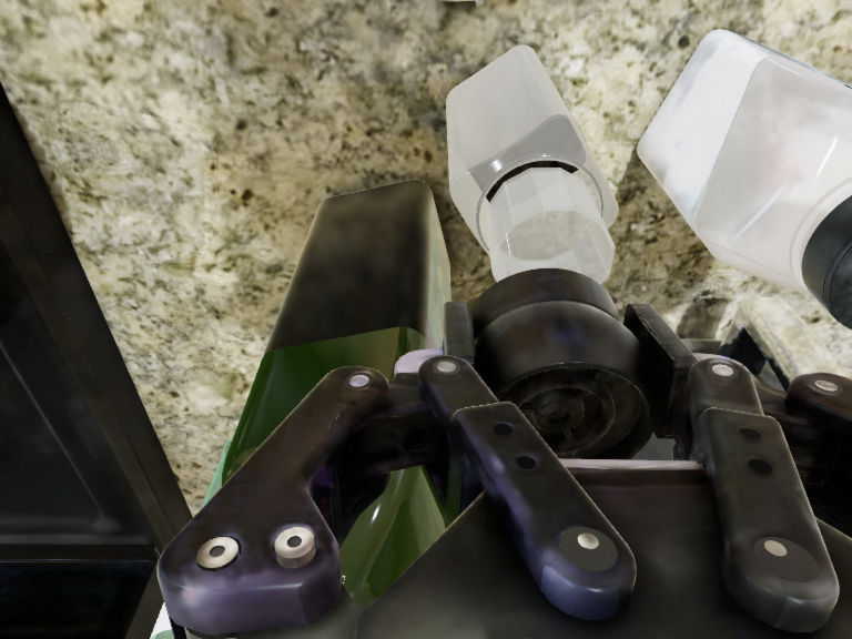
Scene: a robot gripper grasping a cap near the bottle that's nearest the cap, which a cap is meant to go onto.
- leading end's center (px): [538, 331]
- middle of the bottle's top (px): [553, 261]
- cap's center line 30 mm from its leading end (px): [555, 403]
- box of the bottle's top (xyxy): [492, 206, 614, 309]
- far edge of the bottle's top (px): [564, 308]
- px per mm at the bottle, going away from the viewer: 2.5
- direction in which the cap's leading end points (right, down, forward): [0.00, -0.63, 0.78]
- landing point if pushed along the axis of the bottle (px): [527, 280]
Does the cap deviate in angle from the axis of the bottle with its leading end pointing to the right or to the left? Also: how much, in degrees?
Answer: 0°
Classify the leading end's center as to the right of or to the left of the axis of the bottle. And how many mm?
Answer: left, 9.9 mm
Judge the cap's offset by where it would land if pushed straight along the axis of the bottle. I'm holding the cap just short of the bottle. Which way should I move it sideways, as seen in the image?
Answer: Right.
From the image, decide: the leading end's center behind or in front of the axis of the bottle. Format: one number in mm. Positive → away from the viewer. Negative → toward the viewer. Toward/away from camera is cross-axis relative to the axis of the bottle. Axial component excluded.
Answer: 4.7
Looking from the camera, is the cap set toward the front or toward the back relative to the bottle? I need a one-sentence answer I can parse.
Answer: It is set toward the back.
